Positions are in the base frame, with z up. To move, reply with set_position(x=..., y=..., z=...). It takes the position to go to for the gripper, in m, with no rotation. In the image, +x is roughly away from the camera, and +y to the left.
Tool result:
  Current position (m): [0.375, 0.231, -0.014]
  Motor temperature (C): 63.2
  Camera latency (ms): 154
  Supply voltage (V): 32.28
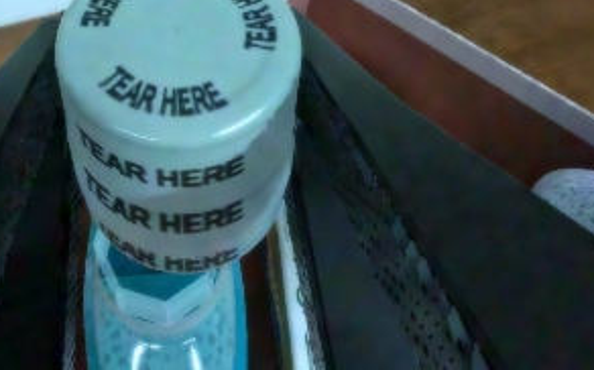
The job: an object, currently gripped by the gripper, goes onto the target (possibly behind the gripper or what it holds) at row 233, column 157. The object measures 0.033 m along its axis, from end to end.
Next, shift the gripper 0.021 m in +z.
set_position(x=0.375, y=0.231, z=0.007)
